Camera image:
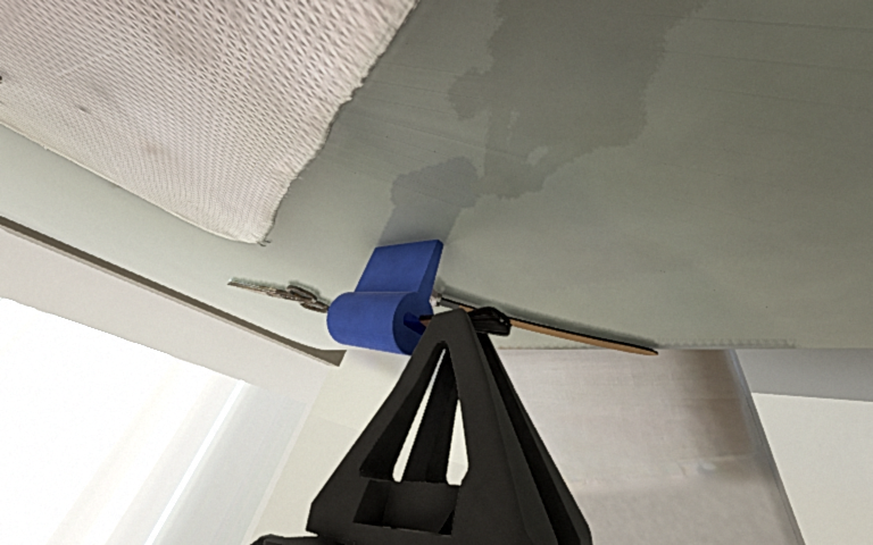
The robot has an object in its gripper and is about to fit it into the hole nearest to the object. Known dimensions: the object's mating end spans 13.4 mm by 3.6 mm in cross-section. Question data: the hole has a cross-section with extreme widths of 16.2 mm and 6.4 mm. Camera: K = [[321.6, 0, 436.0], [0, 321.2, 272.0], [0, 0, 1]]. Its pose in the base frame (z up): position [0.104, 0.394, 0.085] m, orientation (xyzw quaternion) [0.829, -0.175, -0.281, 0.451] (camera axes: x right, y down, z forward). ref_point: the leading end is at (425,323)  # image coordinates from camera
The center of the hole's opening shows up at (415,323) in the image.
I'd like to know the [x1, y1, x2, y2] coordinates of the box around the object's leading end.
[417, 314, 433, 332]
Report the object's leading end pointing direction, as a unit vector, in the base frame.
[-1.00, -0.02, 0.08]
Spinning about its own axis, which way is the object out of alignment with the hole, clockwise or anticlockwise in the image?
It's out clockwise.
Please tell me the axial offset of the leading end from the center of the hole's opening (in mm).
2.0 mm
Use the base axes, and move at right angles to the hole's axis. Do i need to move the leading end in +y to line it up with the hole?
yes
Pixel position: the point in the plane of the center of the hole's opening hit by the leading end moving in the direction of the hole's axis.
(422,323)
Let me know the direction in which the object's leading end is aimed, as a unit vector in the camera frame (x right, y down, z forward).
[-0.79, 0.12, 0.60]
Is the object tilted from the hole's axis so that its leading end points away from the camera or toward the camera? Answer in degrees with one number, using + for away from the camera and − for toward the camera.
-0.4
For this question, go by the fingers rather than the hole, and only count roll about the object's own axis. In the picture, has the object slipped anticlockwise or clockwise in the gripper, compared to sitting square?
clockwise
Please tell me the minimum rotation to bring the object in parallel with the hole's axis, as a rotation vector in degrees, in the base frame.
[0, -5, -1]
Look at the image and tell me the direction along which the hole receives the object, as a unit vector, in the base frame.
[-1.00, 0.00, 0.00]
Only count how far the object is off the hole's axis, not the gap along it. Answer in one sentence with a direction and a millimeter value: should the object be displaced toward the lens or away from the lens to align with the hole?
It should be displaced 4.9 mm toward the lens.
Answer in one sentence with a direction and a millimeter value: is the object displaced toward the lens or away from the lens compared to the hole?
It is displaced 4.9 mm away from the lens.
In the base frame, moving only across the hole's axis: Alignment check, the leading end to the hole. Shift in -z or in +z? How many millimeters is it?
+z, 2.1 mm
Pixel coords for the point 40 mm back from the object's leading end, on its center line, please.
(506,321)
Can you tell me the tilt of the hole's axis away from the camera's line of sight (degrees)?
47.9°
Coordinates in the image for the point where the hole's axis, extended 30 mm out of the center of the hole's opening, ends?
(471,328)
